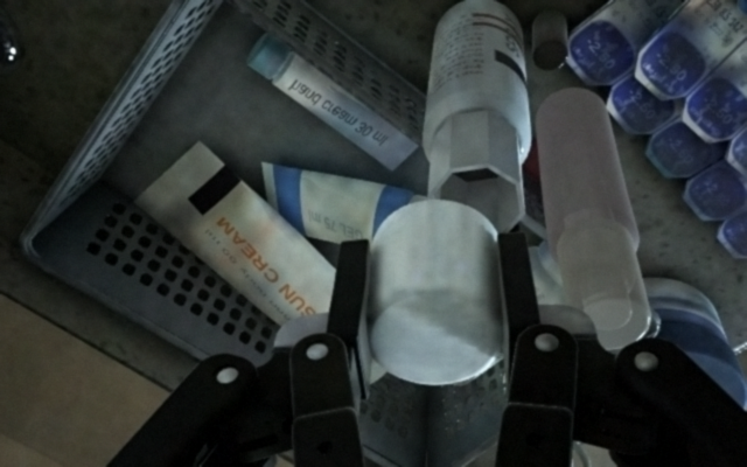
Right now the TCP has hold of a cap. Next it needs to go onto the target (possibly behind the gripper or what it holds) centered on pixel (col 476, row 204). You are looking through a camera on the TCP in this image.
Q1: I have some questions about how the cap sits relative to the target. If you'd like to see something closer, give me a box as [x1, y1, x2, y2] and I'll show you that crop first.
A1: [310, 150, 590, 430]
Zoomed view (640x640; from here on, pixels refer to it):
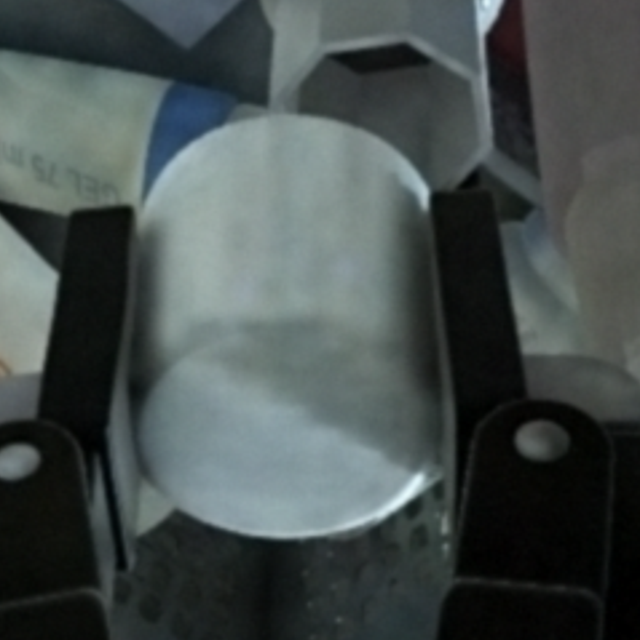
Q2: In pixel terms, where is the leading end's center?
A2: (289, 227)
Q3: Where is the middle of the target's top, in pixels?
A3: (380, 126)
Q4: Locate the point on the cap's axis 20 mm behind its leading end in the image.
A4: (286, 342)
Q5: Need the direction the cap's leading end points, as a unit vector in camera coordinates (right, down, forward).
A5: [0.08, -0.60, 0.79]
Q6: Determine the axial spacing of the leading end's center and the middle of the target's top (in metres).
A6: 0.0261 m
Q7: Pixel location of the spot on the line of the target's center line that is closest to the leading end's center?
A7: (381, 253)
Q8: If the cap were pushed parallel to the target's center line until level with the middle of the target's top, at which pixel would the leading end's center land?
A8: (297, 102)
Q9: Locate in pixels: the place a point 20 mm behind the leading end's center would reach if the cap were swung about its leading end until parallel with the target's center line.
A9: (282, 340)
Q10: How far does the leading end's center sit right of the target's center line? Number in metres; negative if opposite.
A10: -0.0107
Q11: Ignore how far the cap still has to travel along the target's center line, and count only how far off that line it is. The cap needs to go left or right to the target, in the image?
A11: Right
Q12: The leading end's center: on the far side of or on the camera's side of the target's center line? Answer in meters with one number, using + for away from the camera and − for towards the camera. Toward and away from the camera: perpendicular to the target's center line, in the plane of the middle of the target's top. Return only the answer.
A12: -0.0034
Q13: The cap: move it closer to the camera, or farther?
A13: Farther
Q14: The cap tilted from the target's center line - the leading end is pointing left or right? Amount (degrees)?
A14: left, 1 deg
